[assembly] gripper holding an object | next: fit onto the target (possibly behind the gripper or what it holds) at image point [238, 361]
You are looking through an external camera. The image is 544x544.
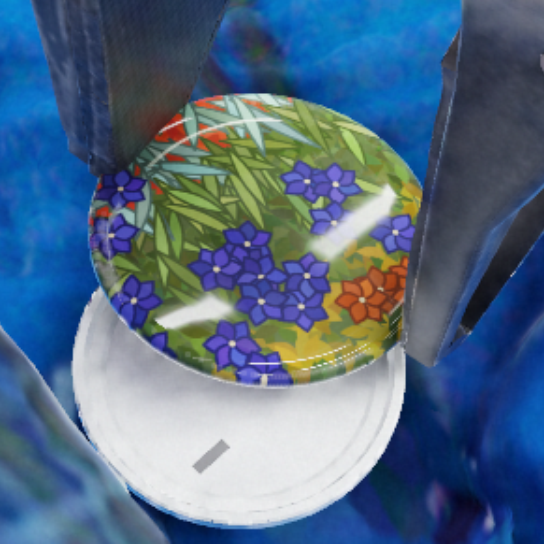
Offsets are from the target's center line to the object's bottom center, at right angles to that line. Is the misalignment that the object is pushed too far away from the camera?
Yes
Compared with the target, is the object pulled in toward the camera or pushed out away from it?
Pushed out
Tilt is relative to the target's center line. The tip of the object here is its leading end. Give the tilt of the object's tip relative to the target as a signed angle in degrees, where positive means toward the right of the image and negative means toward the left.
-4°
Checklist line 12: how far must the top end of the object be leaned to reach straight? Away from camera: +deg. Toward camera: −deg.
-9°
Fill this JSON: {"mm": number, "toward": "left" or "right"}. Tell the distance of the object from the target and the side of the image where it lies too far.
{"mm": 2.0, "toward": "right"}
